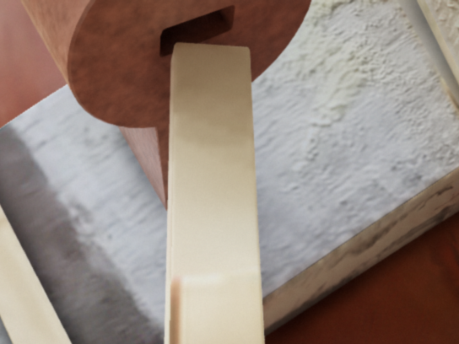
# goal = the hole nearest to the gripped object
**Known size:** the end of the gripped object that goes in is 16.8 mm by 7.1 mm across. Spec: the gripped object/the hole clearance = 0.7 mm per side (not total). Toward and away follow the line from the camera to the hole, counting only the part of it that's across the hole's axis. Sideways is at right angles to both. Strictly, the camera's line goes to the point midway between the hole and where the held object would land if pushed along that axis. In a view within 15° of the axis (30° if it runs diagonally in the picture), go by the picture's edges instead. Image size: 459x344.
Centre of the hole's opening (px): (197, 31)
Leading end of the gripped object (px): (210, 52)
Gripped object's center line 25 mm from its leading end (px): (211, 146)
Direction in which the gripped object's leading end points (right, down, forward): [-0.01, -0.90, 0.44]
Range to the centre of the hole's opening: 21.7 cm
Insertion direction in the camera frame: [-0.46, -0.81, 0.37]
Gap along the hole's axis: 7 mm
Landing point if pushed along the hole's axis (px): (195, 30)
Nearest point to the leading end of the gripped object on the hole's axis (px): (211, 52)
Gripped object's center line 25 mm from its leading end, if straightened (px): (265, 137)
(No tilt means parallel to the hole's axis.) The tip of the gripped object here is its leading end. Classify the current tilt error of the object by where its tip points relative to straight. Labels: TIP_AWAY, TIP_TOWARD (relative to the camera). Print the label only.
TIP_AWAY
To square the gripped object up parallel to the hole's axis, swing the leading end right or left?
Left
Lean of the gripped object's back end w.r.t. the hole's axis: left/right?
Left
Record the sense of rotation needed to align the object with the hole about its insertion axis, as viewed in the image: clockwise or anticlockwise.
anticlockwise
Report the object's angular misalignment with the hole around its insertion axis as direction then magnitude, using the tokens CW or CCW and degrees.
CW 6.1
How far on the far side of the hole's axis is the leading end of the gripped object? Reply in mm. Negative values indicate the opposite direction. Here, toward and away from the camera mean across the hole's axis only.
0
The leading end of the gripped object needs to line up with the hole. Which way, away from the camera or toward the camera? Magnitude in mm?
0 mm
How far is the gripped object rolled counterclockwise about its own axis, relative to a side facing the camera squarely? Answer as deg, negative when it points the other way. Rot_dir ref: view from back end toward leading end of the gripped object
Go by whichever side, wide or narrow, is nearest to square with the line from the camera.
-10.0
